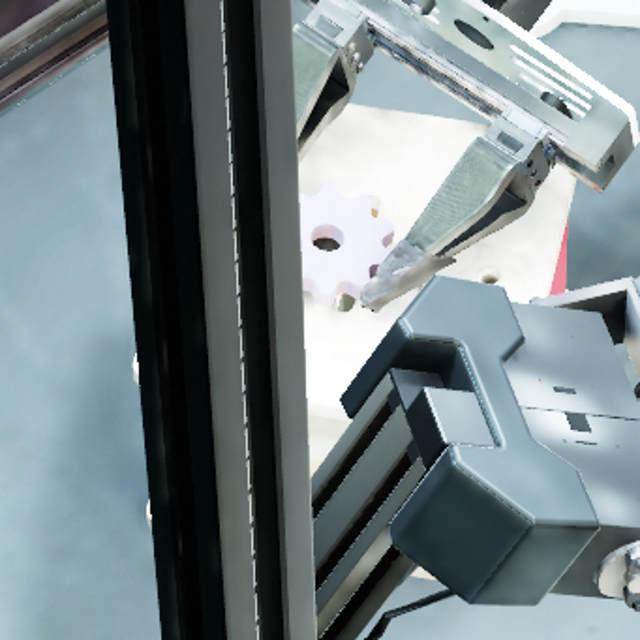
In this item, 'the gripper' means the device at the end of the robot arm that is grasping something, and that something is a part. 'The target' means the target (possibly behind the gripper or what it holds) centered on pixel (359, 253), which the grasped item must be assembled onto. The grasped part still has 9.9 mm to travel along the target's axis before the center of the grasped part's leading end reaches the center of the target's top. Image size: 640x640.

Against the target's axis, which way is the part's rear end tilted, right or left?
Right
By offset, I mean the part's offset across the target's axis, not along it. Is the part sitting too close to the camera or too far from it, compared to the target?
Too close
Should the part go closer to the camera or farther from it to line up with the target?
Farther
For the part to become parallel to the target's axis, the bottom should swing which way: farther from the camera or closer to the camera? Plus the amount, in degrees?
Closer, 2°
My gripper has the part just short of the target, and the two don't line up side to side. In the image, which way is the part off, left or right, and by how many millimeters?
Left, 13 mm
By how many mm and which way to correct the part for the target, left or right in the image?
13 mm right
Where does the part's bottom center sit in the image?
(325, 250)
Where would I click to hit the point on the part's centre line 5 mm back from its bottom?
(326, 243)
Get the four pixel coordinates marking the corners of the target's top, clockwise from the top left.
(216, 82), (584, 136), (512, 435), (128, 373)
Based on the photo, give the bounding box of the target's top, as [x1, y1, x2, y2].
[128, 82, 584, 435]
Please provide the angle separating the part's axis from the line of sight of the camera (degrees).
37°
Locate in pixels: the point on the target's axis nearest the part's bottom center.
(359, 237)
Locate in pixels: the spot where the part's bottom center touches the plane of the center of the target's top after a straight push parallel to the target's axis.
(325, 266)
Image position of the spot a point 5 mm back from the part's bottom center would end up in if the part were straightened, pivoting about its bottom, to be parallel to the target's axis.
(325, 242)
